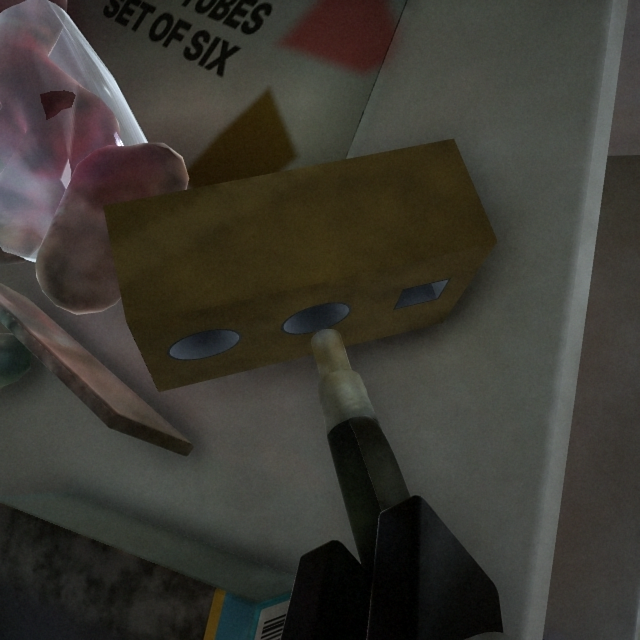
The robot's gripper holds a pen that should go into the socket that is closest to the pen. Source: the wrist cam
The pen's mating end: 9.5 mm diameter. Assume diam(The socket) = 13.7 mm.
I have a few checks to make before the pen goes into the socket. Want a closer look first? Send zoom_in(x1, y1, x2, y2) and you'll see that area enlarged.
zoom_in(220, 270, 440, 490)
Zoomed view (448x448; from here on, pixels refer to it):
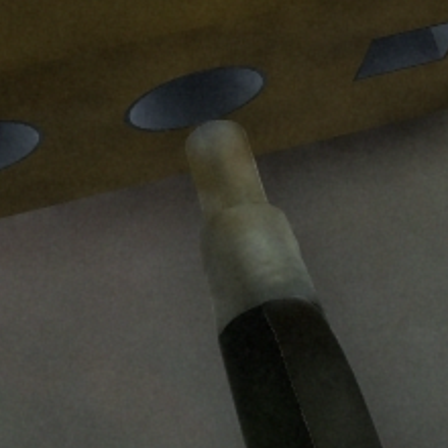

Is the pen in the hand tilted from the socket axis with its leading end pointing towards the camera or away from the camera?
away

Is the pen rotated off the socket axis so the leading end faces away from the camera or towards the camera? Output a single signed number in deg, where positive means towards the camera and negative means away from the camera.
-20
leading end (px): (214, 138)
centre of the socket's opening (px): (196, 99)
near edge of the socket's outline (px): (188, 75)
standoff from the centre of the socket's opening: 4 mm
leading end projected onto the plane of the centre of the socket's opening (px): (202, 97)
